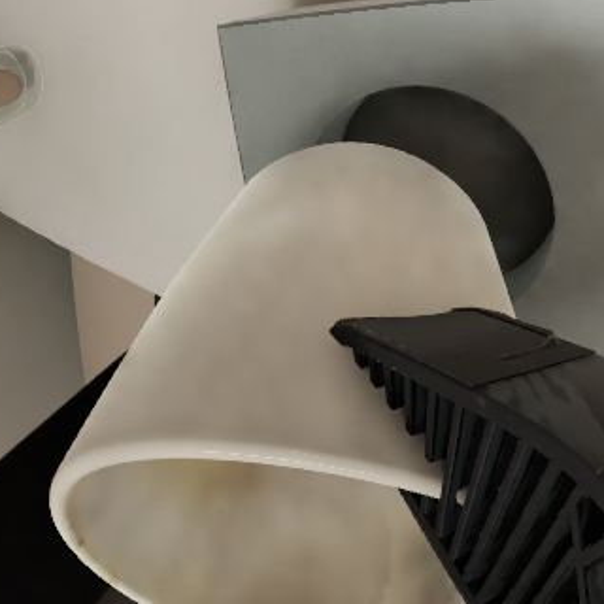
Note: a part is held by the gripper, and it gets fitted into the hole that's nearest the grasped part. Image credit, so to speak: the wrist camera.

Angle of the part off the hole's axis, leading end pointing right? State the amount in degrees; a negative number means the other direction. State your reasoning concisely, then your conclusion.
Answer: Leading end at (357, 253)
50 mm back along its center line: (332, 403)
If it were straight, that would be at (264, 365)
The difference has a component of 62.3 px right
At about 4.78 px/mm, that's 62.3 / 4.78 = 13.0 mm
Its rear end leans asin(13.0 / 50) = 15° that way, so its leading end points left
=> -15

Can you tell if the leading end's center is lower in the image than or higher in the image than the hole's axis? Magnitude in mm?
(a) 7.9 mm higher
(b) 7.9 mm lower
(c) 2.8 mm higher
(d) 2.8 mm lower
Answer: d

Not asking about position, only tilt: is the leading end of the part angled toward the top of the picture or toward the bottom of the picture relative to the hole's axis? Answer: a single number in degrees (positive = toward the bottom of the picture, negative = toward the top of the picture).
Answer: -9

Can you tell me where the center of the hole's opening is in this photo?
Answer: (422, 215)

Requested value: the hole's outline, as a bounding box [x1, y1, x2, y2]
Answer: [304, 85, 554, 325]

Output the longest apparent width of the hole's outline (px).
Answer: 260

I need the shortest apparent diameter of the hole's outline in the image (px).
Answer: 229

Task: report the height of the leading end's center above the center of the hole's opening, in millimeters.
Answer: 22.2

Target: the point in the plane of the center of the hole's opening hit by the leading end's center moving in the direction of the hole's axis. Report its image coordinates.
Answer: (386, 218)

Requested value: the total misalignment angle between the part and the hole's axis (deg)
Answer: 17
